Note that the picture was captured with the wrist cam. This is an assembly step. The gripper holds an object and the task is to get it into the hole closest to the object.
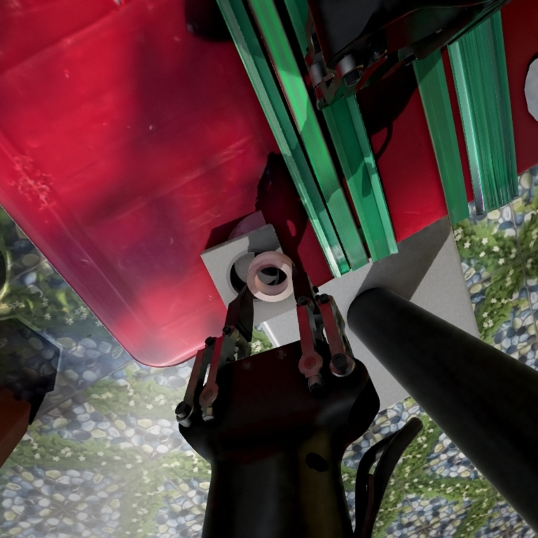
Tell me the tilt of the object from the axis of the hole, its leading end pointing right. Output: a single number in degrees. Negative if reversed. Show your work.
Leading end at (272, 272)
10 mm back along its center line: (271, 277)
If it were straight, that would be at (273, 275)
The difference has a component of 2.6 px left
At about 1.16 px/mm, that's 2.6 / 1.16 = 2.2 mm
Its tail end leans asin(2.2 / 10) = 13° that way, so its leading end points right
Answer: 13
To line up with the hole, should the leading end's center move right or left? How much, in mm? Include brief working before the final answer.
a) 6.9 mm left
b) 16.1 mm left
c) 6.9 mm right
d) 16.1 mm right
Leading end at (272, 272), hole at (254, 276)
Gap along the axis ≈ 6.8 mm
Pushed straight in, it lands at (271, 270)
Its miss has a component of 17.4 px right
Scale that way ≈ 1.08 px/mm
Offset = 17.4 / 1.08 = 16.1 mm
Answer: b
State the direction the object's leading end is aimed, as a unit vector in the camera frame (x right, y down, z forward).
[0.03, -0.48, 0.88]
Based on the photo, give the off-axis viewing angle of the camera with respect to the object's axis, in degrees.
29°
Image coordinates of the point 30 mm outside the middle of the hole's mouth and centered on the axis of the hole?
(257, 286)
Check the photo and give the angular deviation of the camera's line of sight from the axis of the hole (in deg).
17°
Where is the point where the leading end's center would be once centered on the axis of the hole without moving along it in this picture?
(255, 278)
